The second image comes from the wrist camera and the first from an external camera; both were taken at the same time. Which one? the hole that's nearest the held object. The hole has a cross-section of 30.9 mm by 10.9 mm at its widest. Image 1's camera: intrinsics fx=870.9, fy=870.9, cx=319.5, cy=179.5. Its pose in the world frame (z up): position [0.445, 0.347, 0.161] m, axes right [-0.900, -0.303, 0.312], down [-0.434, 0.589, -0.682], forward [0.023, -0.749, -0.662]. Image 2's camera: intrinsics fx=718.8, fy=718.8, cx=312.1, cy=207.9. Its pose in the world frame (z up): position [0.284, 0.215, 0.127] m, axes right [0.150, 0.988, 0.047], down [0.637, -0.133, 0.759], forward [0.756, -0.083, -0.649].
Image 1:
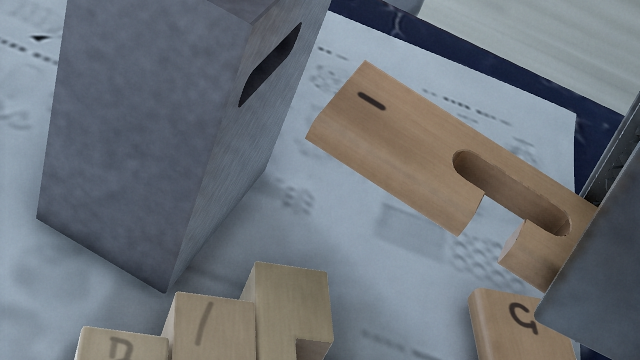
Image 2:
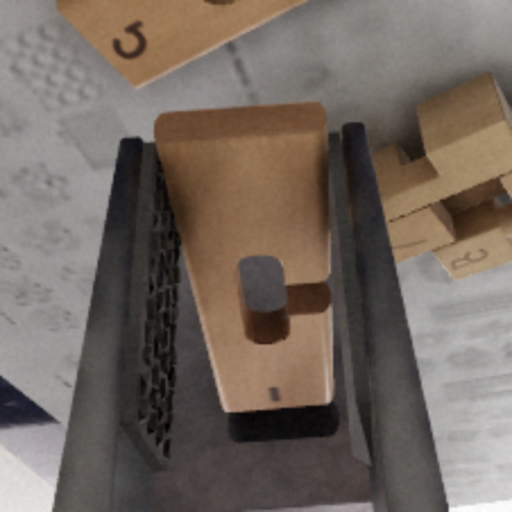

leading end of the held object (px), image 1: (335, 97)

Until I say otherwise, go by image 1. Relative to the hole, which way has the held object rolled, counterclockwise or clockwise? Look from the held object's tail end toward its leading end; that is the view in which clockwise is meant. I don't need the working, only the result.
counterclockwise
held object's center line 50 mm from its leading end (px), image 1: (520, 216)
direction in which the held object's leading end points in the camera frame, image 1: [-0.84, -0.54, 0.07]
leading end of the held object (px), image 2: (277, 393)

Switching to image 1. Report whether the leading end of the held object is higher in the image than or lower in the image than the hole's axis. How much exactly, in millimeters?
higher, 0.2 mm

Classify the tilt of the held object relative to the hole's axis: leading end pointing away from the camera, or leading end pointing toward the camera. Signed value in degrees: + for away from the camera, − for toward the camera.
-1
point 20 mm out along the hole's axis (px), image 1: (345, 104)

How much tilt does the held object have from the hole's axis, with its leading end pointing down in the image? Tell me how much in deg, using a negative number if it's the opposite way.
-4
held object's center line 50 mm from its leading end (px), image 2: (260, 271)
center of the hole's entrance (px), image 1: (271, 63)
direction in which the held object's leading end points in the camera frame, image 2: [0.03, 0.70, 0.72]

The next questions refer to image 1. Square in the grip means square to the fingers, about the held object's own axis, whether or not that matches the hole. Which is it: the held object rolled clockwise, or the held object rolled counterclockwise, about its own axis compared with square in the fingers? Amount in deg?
counterclockwise, 1°
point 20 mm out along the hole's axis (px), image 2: (276, 387)
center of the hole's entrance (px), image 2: (283, 420)
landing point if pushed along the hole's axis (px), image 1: (271, 62)
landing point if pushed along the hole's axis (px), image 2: (283, 421)

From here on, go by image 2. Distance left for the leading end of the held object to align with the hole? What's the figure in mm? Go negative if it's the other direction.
-0.2

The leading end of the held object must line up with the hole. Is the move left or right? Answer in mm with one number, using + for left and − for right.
-0.2
